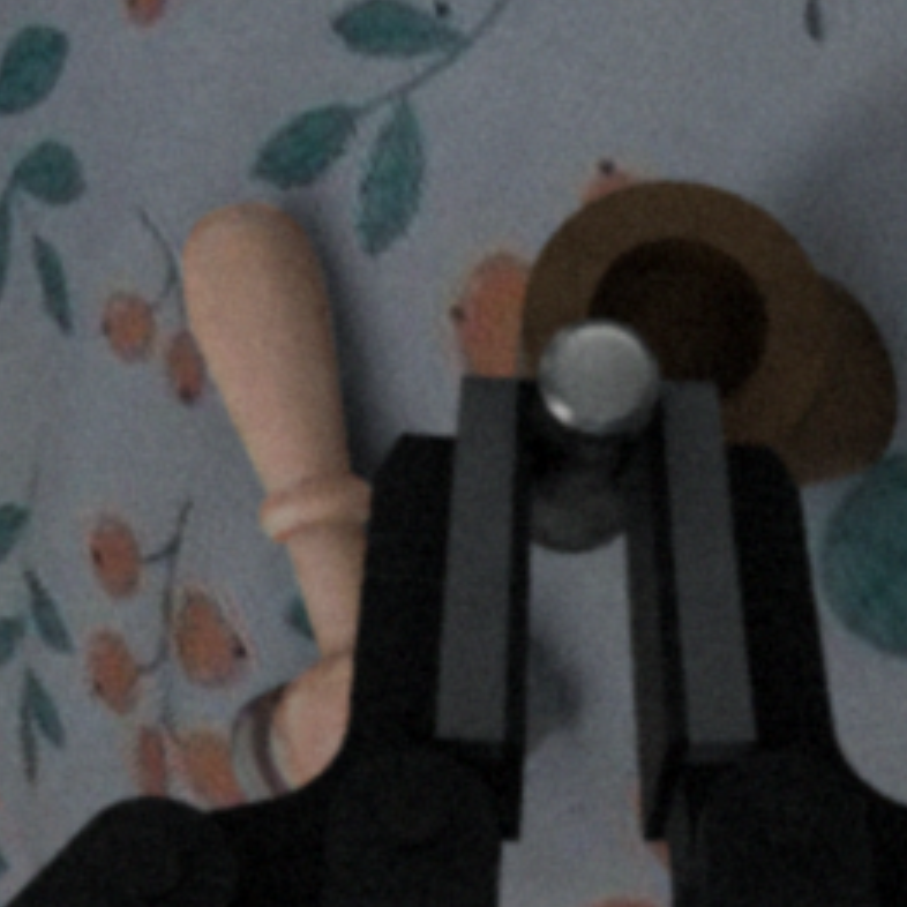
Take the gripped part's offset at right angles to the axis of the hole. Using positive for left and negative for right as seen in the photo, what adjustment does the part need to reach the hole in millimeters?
-11.8 mm
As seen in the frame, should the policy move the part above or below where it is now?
Above
